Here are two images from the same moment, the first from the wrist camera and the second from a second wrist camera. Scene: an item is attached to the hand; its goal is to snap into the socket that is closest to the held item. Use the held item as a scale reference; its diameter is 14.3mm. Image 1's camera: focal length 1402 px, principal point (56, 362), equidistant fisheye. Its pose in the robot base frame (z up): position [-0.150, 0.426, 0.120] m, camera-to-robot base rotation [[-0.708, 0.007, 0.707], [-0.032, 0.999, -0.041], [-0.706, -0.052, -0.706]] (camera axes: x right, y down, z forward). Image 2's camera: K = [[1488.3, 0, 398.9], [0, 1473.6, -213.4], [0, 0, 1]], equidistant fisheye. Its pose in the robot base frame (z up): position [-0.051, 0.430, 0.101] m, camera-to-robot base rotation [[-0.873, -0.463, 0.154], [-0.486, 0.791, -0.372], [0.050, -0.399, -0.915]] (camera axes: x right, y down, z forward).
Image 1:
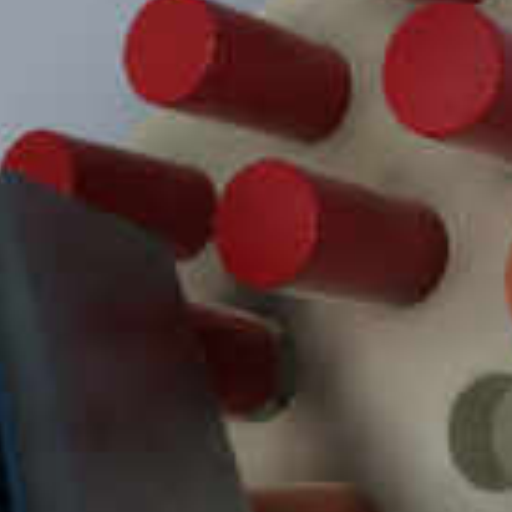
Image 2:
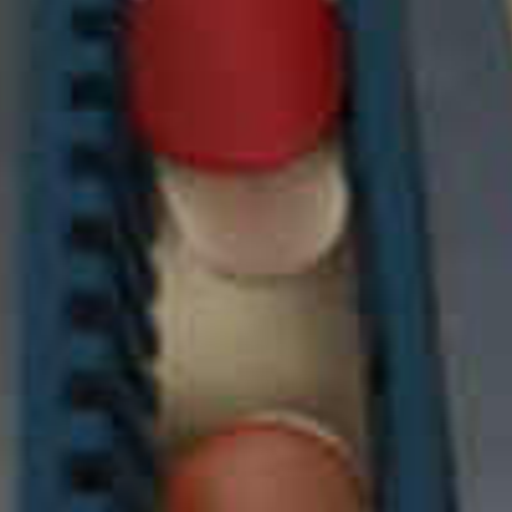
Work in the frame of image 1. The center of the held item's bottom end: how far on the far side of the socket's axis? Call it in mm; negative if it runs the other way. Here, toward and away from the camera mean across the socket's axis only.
0
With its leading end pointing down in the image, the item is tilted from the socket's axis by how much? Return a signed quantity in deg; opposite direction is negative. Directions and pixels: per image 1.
+4
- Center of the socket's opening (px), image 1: (255, 369)
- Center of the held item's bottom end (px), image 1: (239, 367)
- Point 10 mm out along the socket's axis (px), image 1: (208, 365)
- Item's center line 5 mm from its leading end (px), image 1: (214, 362)
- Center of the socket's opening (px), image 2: (260, 205)
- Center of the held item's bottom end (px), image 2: (261, 199)
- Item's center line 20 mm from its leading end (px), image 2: (249, 141)
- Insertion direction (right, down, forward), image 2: [-0.05, 0.40, 0.92]
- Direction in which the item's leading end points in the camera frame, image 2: [-0.05, 0.47, 0.88]
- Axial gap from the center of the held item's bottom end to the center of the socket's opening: 4 mm
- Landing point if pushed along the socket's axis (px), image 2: (262, 205)
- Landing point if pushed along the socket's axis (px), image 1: (256, 368)
